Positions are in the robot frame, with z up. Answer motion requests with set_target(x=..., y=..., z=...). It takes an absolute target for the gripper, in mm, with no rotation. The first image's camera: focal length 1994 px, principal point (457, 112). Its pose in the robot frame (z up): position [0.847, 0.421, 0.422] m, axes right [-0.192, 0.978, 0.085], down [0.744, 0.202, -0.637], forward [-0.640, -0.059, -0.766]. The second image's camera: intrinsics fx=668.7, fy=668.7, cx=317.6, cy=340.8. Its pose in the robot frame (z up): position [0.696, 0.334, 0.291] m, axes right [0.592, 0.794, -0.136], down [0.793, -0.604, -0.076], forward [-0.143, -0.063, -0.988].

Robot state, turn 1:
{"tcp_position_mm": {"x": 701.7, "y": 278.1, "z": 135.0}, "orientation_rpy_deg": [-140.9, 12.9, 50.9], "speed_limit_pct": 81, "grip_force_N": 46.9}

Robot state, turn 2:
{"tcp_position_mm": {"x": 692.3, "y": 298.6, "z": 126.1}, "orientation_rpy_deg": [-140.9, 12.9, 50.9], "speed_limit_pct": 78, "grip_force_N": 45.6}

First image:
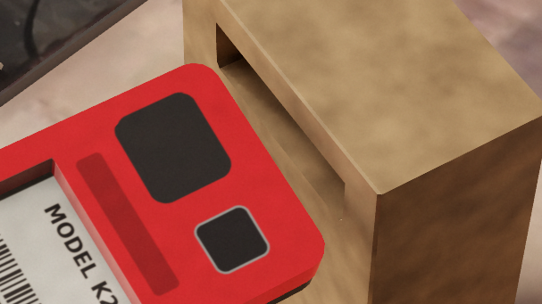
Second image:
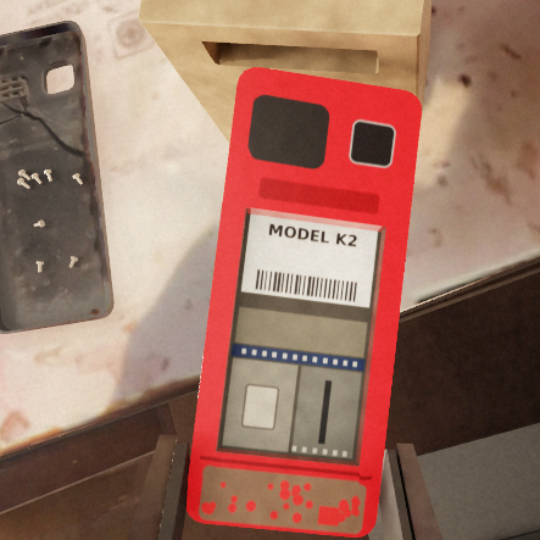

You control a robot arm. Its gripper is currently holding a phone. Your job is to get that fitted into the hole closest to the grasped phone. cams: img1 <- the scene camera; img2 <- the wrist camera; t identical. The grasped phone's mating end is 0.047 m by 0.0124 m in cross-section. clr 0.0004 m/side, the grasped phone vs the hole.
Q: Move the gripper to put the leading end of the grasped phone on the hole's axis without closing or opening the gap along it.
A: set_target(x=683.4, y=289.4, z=119.5)
